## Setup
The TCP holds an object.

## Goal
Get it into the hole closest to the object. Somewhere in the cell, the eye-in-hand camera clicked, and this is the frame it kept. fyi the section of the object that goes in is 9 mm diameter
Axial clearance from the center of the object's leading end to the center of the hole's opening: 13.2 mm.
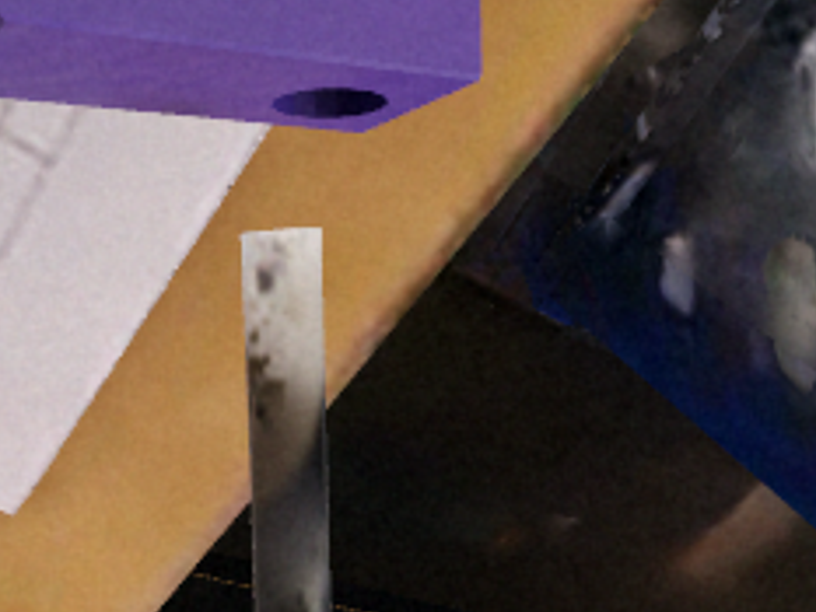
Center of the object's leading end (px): [280, 229]
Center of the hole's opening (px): [329, 103]
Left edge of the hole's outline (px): [270, 105]
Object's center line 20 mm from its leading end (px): [286, 408]
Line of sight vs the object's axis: 87°
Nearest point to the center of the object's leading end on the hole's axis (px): [332, 226]
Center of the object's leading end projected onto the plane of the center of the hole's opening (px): [277, 109]
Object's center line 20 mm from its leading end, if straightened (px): [285, 409]

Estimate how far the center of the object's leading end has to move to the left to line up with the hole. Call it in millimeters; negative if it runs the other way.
-5.7

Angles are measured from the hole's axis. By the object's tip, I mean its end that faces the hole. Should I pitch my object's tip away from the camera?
Yes.

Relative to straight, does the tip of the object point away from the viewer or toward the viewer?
toward
